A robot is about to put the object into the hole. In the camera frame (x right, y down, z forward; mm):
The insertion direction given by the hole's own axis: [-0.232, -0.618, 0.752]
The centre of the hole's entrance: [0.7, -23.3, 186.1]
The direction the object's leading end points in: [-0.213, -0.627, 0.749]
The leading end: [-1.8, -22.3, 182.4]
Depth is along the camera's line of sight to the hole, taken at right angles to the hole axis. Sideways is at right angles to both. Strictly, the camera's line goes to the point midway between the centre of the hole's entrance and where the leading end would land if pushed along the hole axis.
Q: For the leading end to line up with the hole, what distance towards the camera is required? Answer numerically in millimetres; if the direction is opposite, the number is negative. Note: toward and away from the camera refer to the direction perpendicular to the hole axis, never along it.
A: -2.6
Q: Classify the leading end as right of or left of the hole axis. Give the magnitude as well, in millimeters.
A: Left, 2.5 mm
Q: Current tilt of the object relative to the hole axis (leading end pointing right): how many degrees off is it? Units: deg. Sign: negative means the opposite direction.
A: 1
